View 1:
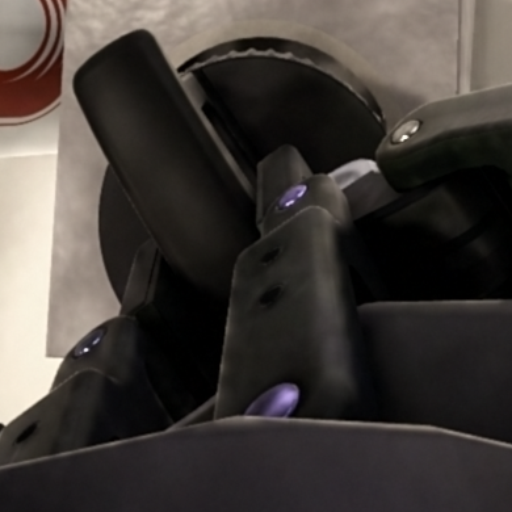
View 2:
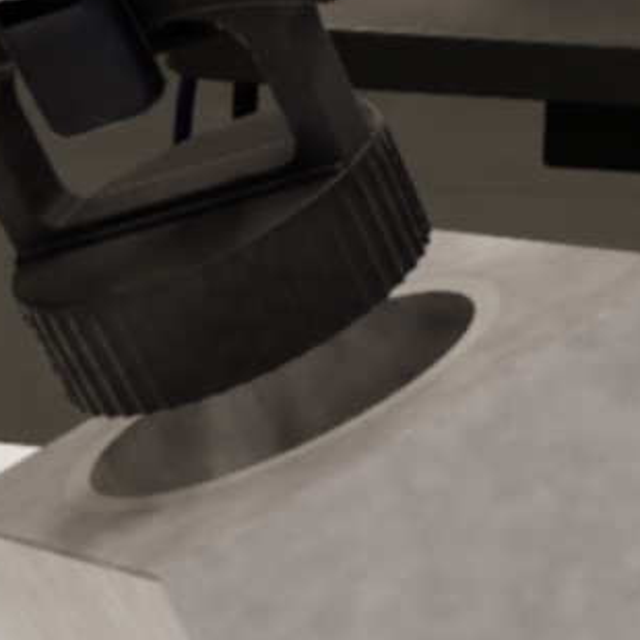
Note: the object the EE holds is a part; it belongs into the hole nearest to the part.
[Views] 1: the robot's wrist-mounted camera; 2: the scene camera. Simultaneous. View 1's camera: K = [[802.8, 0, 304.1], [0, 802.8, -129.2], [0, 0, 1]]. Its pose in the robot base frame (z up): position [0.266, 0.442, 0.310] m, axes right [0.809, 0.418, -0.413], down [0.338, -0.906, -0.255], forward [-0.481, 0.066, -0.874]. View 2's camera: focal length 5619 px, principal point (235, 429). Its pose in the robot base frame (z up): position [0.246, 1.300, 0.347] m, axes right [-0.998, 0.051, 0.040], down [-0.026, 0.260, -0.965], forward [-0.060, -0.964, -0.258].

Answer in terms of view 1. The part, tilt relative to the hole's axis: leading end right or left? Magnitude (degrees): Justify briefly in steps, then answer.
Leading end at (255, 188)
30 mm back along its center line: (253, 224)
If it were straight, that would be at (247, 233)
The difference has a component of 5.0 px right
At about 4.75 px/mm, that's 5.0 / 4.75 = 1.1 mm
Its rear end leans asin(1.1 / 30) = 2° that way, so its leading end points left
Final answer: 2° left

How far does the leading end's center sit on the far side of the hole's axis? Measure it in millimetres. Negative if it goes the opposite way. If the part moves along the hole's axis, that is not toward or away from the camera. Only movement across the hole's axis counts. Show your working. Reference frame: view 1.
View 1: leading end at (255, 188), hole at (262, 173)
View 2: leading end at (249, 311), hole at (281, 392)
Let g be the gap along the axis, d the offset away from view 1's camera, and s the offset to the right in view 1
s ≈ -0.9 mm
In view 1 it looks 3.6 mm out along the axis: 0.29 g + 0.96 d + 0.01 s = 3.6
In view 2 it looks 14.6 mm out along the axis: 0.97 g + 0.25 d - 0.05 s = 14.6
Solving: g = 15.2 mm, d = -0.8 mm
Final answer: -0.8

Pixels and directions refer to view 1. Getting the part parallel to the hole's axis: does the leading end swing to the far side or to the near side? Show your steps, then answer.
If it were straight, the part would be seen about 18° from end-on
It's seen about 14° from end-on
Its rear end leans 18 - 14 = 4° to the near side, so its leading end points to the far side
Final answer: near side
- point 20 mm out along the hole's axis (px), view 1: (257, 198)
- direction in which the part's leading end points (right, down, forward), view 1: [-0.05, 0.13, 0.99]
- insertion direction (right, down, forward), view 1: [0.00, 0.07, 1.00]
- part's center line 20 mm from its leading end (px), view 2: (199, 210)
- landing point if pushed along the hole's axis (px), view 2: (287, 390)
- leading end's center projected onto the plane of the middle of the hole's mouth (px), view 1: (259, 169)

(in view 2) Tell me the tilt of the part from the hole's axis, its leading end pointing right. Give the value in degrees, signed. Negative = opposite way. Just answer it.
1
